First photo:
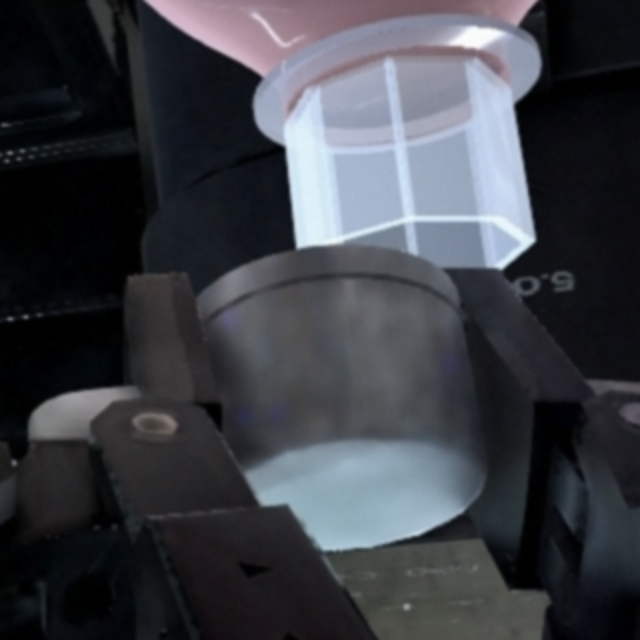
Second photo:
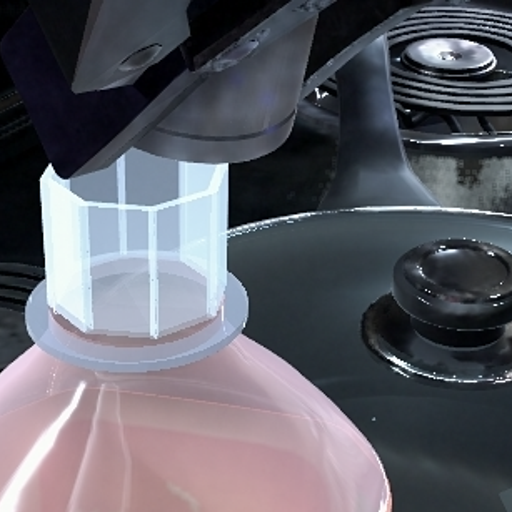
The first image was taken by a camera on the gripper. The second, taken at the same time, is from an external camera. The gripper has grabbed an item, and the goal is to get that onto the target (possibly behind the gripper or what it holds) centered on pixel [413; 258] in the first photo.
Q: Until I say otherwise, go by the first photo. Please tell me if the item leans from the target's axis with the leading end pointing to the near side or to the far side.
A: Far side
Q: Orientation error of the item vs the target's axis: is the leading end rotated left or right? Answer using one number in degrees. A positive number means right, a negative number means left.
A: -2
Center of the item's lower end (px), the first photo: x=317, y=318
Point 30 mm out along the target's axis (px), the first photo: x=450, y=512
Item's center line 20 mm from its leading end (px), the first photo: x=340, y=470
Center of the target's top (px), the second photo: x=135, y=169
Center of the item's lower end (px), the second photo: x=185, y=103
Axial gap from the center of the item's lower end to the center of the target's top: 6.0 mm
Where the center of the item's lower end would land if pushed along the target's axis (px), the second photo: x=185, y=142
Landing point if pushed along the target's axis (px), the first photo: x=311, y=270
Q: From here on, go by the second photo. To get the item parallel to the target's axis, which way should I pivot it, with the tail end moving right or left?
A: Left
